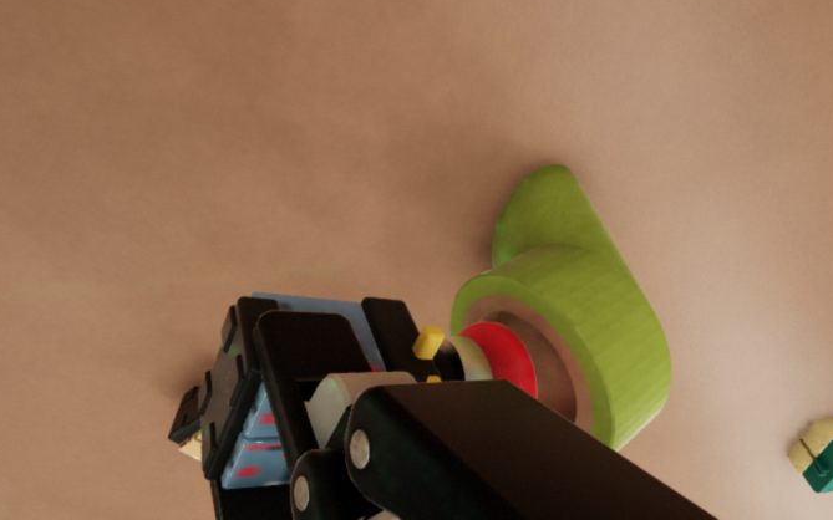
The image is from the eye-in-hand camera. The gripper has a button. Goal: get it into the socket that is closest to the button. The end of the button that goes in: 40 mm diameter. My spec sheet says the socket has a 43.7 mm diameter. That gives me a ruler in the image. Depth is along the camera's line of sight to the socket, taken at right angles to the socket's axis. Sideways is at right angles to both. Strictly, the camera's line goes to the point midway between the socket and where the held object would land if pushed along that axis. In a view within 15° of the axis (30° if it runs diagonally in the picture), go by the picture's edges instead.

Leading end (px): [498, 389]
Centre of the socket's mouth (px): [519, 376]
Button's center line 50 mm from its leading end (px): [347, 388]
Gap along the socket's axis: 9.3 mm
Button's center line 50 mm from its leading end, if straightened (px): [358, 481]
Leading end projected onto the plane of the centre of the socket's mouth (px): [518, 375]

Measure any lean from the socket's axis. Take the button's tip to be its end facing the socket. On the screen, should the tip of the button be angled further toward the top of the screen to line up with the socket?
Yes

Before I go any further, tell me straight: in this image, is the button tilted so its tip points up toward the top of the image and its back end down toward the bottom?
No
